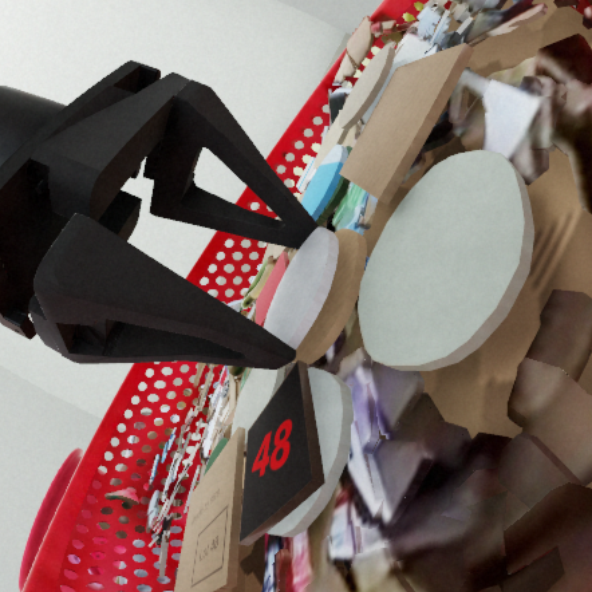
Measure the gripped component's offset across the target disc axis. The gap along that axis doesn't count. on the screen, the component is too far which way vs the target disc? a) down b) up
a
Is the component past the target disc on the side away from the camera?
No
